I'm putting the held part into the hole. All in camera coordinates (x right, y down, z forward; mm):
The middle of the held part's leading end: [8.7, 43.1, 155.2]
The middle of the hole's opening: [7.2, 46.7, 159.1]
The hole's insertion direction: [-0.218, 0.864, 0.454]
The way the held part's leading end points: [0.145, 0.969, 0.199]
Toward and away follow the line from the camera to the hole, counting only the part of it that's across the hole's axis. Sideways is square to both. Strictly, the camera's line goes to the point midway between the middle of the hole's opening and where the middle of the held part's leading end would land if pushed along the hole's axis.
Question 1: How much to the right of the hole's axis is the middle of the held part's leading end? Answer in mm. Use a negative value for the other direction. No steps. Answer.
0.8
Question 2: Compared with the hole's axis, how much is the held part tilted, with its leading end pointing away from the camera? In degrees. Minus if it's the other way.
-11
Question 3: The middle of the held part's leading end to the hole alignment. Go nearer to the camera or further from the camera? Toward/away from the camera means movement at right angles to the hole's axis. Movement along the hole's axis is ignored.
further
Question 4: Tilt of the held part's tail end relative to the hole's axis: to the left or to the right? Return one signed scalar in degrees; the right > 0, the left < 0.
-24
